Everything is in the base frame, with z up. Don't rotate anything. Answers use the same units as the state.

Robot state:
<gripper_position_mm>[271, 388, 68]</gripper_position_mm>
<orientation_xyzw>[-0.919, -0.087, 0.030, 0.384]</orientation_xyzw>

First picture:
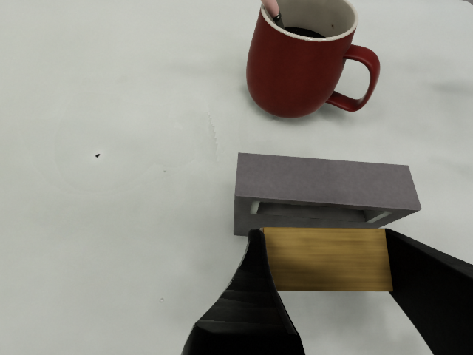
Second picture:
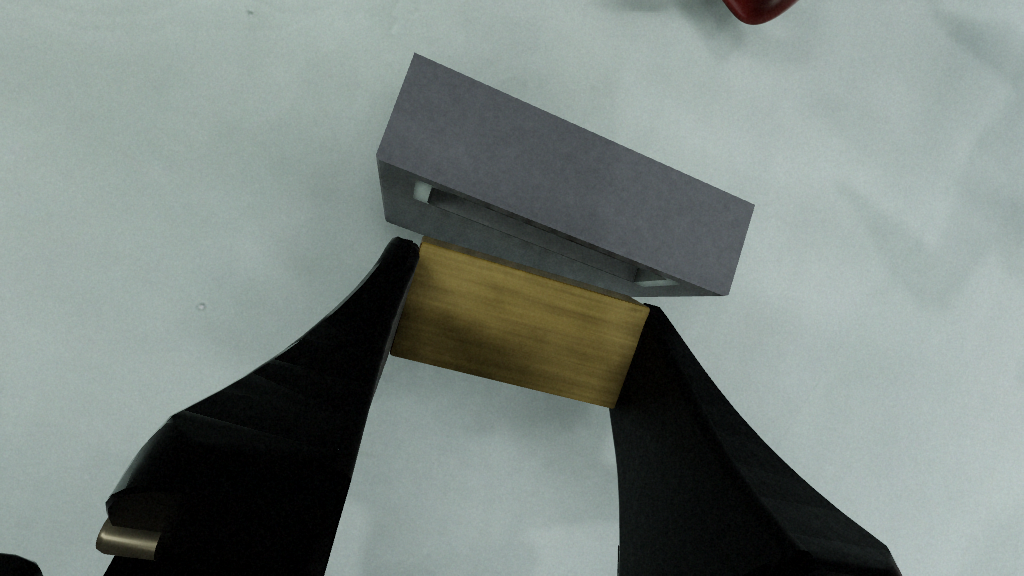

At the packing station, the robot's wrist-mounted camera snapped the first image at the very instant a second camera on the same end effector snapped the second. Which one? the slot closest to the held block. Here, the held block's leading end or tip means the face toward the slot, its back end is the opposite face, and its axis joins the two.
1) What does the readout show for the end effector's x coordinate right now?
271
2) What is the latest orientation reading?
[-0.919, -0.087, 0.030, 0.384]
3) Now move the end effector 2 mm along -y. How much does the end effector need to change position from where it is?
[0, -2, 0]
